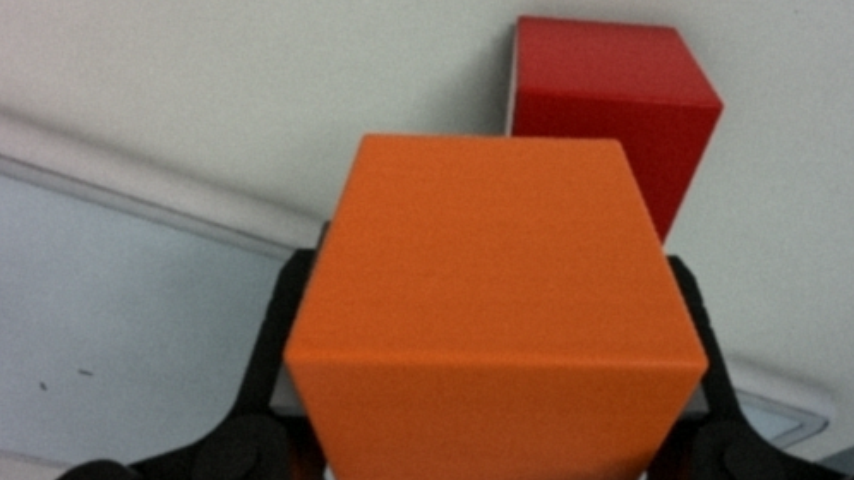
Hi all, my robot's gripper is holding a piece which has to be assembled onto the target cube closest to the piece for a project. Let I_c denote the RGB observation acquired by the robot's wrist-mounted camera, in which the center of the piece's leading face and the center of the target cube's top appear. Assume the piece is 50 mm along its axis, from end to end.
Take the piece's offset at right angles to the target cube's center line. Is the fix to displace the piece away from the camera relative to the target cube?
Yes
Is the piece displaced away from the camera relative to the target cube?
No
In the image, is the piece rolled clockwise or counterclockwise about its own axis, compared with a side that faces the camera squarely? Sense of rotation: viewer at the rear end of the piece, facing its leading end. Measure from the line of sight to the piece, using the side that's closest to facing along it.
Clockwise
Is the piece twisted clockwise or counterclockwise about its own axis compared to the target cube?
Counterclockwise
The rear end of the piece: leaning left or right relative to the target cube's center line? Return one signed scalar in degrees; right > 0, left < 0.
+4
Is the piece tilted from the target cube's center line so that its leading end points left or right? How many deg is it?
Left, 4°
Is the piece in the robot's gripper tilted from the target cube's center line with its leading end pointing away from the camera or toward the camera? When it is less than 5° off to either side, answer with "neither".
neither
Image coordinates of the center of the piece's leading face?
(486, 229)
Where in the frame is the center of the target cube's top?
(598, 179)
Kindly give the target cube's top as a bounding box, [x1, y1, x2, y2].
[499, 88, 727, 250]
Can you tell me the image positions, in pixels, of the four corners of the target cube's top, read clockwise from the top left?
(516, 88), (727, 105), (662, 250), (499, 237)
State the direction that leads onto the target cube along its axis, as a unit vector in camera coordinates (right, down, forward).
[0.07, -0.67, 0.74]
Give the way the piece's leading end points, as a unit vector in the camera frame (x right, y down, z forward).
[0.01, -0.65, 0.76]
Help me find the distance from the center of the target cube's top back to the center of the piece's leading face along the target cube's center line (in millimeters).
26.5 mm
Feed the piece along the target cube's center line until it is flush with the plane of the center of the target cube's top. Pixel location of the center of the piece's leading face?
(492, 161)
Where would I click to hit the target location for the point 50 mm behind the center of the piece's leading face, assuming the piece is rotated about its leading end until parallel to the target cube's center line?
(468, 458)
